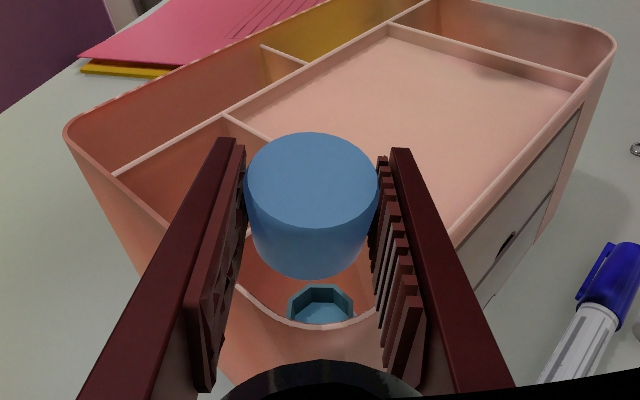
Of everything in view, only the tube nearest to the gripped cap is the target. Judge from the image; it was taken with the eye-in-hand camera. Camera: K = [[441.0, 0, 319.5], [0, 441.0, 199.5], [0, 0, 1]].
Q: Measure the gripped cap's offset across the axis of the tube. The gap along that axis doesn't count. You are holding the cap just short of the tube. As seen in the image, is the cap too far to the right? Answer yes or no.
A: No
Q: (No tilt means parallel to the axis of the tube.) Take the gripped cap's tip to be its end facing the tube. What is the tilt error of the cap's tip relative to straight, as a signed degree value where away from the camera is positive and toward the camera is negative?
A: +8°
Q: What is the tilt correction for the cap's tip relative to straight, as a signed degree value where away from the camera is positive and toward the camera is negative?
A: -8°
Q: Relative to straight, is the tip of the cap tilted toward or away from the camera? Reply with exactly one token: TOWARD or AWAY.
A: AWAY
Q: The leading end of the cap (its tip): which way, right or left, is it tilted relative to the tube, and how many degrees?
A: Left, 6°
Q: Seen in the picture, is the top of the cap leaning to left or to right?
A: right
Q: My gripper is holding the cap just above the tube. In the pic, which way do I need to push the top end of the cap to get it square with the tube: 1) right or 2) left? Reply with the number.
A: 2
